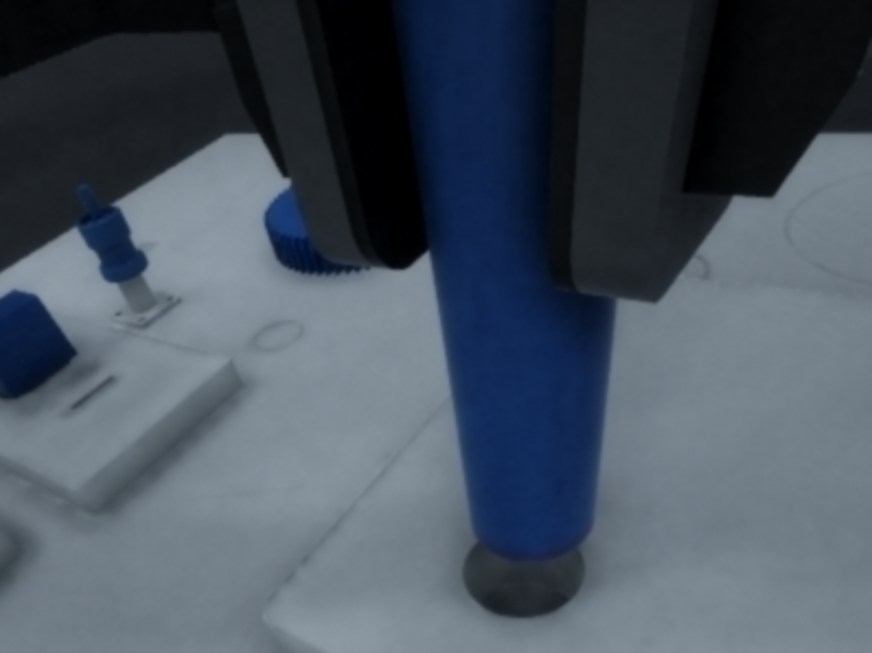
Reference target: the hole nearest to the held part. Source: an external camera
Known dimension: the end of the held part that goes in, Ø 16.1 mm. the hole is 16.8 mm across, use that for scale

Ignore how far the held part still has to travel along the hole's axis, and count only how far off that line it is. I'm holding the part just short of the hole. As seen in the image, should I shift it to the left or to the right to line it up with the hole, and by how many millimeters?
To the left, 1.3 mm

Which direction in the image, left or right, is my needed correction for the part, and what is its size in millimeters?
Left, 1.3 mm
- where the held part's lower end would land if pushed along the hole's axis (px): x=531, y=557

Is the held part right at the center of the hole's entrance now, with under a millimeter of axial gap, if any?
no
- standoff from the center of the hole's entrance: 8.2 mm
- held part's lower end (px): x=531, y=517
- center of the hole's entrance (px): x=522, y=568
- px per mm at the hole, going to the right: 7.2
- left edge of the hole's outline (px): x=463, y=569
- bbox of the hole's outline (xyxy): [463, 524, 583, 616]

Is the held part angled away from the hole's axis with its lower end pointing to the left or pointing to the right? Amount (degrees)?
0°
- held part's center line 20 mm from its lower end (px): x=530, y=383

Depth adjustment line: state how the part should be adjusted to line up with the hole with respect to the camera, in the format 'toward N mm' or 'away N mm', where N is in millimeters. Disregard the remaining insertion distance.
toward 1.9 mm

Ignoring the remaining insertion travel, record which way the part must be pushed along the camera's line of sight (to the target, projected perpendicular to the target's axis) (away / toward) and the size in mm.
Toward, 1.9 mm
